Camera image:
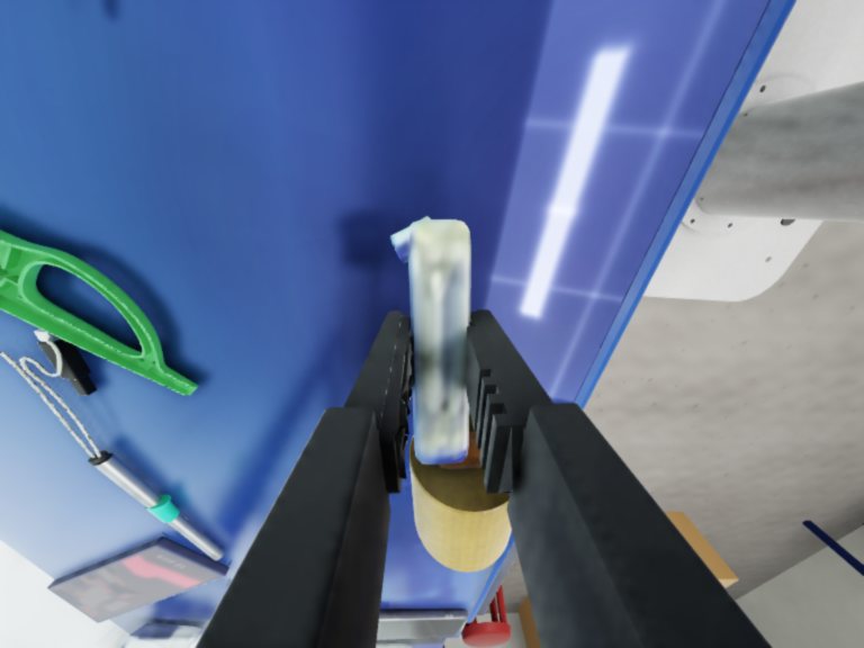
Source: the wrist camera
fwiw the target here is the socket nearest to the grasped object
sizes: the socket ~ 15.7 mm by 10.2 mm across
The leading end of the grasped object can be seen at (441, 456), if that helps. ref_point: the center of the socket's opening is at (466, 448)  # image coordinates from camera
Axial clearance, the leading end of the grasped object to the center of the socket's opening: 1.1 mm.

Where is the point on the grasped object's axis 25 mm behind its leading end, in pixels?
(439, 369)
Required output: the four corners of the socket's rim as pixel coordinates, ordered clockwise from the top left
(438, 435), (488, 432), (498, 463), (441, 467)
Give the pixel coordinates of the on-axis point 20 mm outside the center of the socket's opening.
(470, 396)
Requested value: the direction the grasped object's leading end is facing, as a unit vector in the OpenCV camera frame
[0.02, 0.99, 0.16]
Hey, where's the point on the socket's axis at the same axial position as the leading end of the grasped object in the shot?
(466, 446)
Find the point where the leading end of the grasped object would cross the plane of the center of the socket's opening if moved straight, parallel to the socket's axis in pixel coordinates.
(441, 458)
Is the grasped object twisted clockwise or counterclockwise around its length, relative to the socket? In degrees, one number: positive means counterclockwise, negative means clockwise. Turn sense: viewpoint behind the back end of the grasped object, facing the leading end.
-1
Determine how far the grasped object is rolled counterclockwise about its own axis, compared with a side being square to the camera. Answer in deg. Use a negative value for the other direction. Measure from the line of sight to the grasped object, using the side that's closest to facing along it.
4
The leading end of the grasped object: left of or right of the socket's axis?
left
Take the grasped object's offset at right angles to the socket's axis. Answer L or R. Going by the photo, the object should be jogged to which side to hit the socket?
R
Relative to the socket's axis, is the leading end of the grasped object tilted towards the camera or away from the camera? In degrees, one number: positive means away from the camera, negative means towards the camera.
-18
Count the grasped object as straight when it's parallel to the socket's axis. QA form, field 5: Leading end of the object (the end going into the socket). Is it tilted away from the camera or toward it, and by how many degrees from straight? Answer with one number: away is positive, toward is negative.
-18°
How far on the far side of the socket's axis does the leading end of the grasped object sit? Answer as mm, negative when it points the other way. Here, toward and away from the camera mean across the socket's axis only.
-3.9
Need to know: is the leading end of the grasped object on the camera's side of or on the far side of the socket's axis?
camera's side
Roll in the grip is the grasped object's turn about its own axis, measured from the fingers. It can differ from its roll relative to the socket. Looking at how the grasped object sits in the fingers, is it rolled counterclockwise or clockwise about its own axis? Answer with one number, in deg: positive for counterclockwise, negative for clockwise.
2
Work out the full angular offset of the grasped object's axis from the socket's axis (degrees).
18
